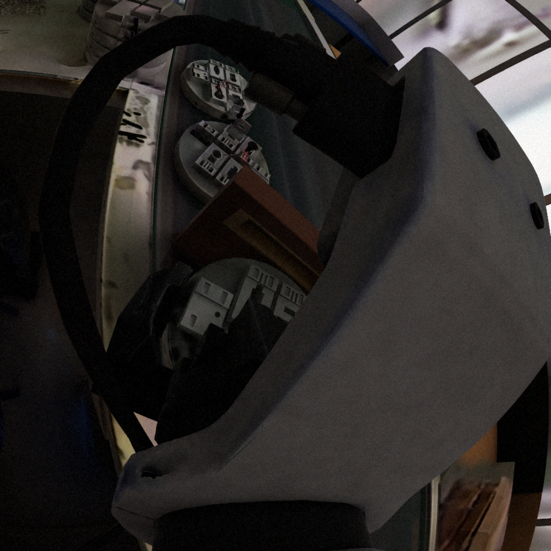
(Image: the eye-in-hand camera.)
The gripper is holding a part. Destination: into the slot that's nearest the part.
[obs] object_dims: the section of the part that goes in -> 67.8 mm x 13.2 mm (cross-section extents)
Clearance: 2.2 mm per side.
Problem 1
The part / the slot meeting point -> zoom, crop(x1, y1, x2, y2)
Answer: crop(190, 120, 390, 320)
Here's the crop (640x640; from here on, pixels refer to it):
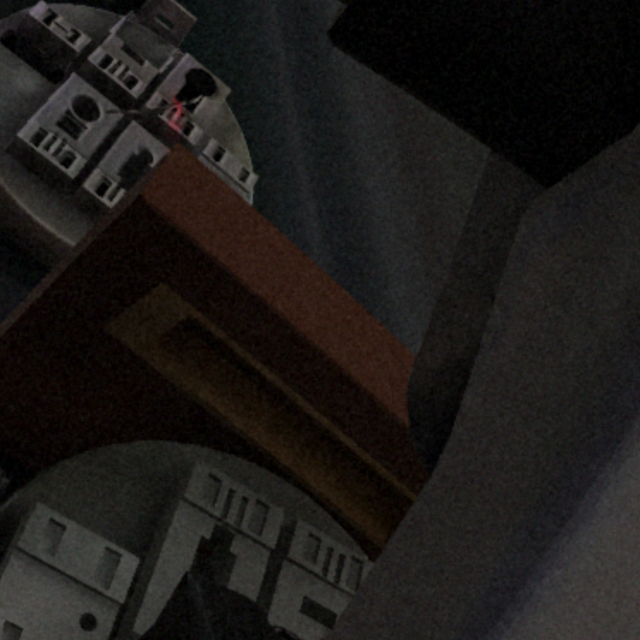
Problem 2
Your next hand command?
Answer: Swing the part's tail end 3.7° left and 2.0° away from the camera, pivoting on its leading end. Roll it 6.9° clockwise, as seen from its tail end. Shift the part 2 mm right and 15 mm toward the camera. Then guide it straight in.
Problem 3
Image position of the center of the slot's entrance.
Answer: (297, 440)
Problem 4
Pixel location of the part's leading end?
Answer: (267, 489)
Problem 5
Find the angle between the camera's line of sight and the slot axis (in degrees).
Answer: 53.4°
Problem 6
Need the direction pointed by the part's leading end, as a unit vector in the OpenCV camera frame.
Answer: [0.24, -0.79, 0.57]
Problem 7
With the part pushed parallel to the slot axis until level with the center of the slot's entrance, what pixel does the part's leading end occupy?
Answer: (273, 474)
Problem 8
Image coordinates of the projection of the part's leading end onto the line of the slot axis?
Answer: (290, 455)
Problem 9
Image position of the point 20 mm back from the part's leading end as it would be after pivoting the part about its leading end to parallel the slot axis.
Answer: (237, 564)
